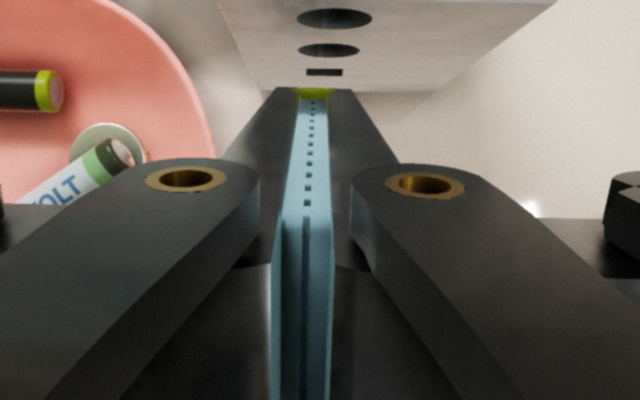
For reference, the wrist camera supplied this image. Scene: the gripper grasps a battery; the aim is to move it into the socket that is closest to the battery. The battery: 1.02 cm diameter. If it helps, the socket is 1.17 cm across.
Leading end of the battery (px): (312, 91)
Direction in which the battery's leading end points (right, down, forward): [0.01, -1.00, 0.00]
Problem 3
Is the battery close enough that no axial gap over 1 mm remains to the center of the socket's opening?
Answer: No
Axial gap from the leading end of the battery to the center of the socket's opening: 8.3 mm
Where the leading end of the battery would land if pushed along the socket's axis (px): (313, 46)
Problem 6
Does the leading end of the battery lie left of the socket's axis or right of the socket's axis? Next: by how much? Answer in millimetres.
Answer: 2.9 mm left
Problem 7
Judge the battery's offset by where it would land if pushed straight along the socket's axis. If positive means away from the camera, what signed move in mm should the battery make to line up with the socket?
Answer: +3.6 mm
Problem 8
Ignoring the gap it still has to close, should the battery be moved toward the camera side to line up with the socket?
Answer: No
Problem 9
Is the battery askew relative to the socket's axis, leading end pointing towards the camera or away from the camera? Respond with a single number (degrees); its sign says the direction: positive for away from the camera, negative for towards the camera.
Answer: +1
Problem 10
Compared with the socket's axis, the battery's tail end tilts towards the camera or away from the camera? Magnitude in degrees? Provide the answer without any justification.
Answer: 1° towards
